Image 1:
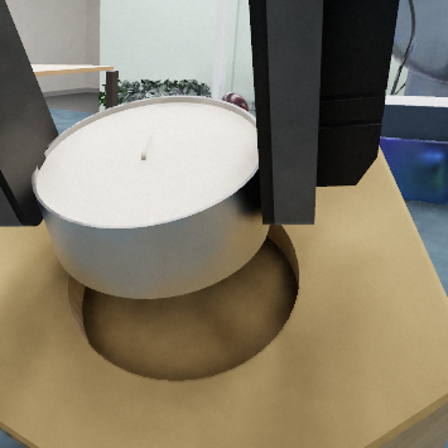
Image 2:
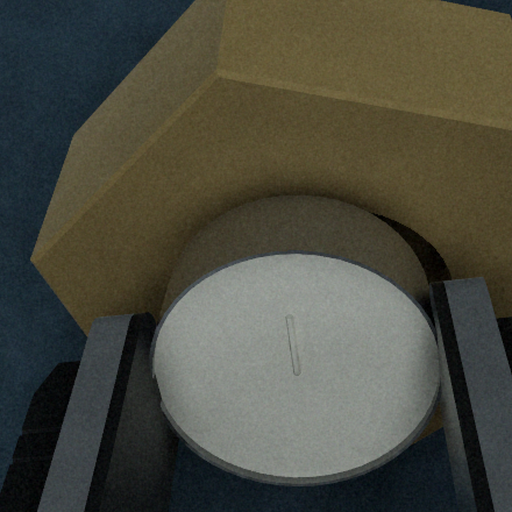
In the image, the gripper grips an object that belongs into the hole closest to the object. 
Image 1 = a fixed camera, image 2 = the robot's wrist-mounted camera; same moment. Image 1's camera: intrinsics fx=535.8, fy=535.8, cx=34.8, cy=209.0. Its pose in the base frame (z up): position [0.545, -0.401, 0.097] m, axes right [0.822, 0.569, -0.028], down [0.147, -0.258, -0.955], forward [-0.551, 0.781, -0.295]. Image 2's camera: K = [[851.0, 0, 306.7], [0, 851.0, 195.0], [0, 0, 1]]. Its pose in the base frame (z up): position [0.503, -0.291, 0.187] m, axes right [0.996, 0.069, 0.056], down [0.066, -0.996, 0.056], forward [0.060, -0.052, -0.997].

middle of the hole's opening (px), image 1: (174, 271)
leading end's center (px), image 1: (156, 221)
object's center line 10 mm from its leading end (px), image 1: (146, 177)
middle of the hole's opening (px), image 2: (322, 305)
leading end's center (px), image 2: (298, 310)
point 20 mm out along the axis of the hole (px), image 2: (324, 414)
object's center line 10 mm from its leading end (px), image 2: (297, 353)
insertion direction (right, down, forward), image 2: [0.00, -0.65, 0.76]
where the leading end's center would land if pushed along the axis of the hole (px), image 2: (299, 278)
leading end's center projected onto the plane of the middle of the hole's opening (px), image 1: (163, 241)

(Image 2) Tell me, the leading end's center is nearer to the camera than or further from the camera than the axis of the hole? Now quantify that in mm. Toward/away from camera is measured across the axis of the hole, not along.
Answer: nearer, 6.0 mm

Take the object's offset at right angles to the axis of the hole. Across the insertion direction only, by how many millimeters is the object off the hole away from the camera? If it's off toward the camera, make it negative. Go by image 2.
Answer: -6.0 mm

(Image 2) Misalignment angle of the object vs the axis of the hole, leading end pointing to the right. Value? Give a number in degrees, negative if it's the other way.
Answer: +1

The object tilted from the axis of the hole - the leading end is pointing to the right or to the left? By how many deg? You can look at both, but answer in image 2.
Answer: right, 1 degree

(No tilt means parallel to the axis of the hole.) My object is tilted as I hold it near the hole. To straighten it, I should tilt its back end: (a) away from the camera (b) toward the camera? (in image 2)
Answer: a

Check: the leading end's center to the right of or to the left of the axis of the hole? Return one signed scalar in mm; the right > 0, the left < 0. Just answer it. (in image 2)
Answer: -3.5

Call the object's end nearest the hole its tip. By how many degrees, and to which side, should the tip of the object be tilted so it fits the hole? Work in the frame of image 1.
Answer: 6° to the right

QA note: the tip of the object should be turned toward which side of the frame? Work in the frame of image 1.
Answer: Right
